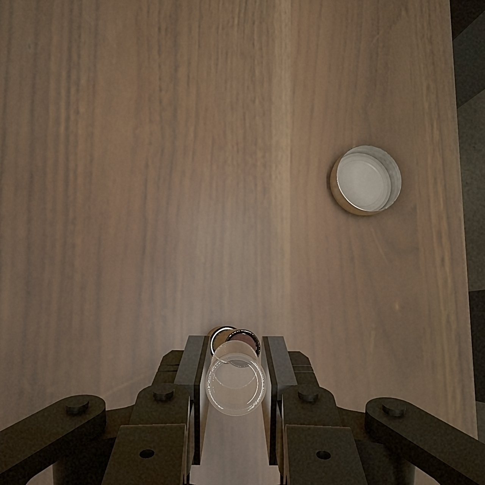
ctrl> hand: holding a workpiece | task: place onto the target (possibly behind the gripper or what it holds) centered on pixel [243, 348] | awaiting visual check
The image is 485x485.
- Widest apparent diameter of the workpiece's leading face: 48 px
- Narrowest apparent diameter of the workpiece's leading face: 46 px
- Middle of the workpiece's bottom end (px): (234, 364)
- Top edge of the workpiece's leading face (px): (234, 340)
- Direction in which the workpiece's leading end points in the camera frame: [-0.02, 0.14, 0.99]
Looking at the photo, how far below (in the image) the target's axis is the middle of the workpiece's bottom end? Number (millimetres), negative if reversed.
6
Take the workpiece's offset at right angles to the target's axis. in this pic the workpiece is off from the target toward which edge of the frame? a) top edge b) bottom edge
b
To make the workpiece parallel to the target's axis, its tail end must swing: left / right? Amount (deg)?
Right, 9.3°
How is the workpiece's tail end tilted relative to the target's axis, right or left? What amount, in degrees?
Left, 9.3°
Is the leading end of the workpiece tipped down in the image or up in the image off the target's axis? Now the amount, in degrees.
Up, 1.8°
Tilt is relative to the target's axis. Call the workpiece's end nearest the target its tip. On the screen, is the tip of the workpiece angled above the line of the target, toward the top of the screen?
Yes
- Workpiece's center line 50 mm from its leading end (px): (235, 383)
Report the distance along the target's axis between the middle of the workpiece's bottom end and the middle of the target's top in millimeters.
Hard to tell when looking along the axis: probably 0 to 18 mm. A look from the side would settle it.
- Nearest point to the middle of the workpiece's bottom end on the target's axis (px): (244, 348)
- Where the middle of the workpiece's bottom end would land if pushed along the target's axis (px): (233, 363)
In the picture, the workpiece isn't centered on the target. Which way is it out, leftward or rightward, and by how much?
Leftward, 4 mm
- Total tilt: 9.5°
